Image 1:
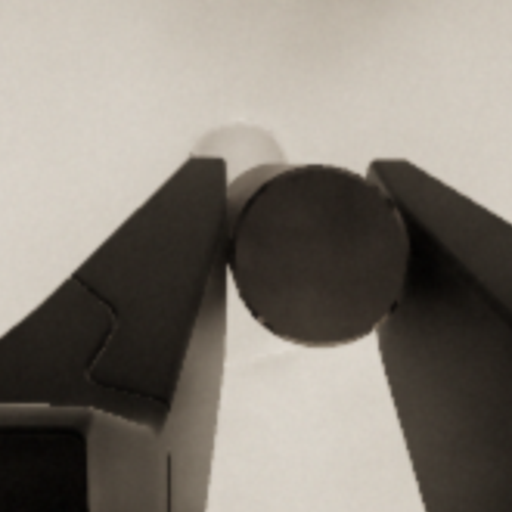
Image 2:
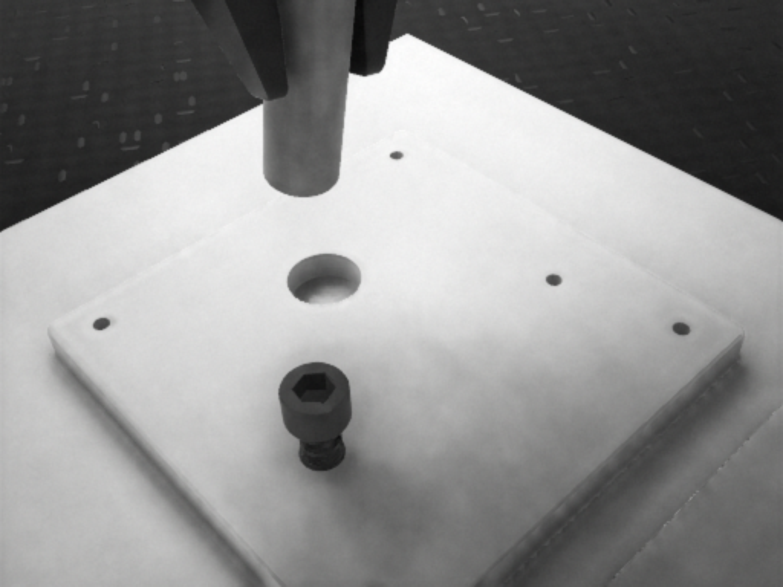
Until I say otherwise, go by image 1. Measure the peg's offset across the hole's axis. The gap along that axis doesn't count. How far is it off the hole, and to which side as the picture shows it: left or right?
1.7 mm to the right
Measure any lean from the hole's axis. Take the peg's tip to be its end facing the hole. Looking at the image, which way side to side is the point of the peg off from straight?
Right
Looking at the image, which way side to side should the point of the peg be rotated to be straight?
Left
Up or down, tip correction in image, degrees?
Up 8.9°
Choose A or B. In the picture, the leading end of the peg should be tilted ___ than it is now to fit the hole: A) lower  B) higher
B
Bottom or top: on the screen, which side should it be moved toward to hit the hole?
top
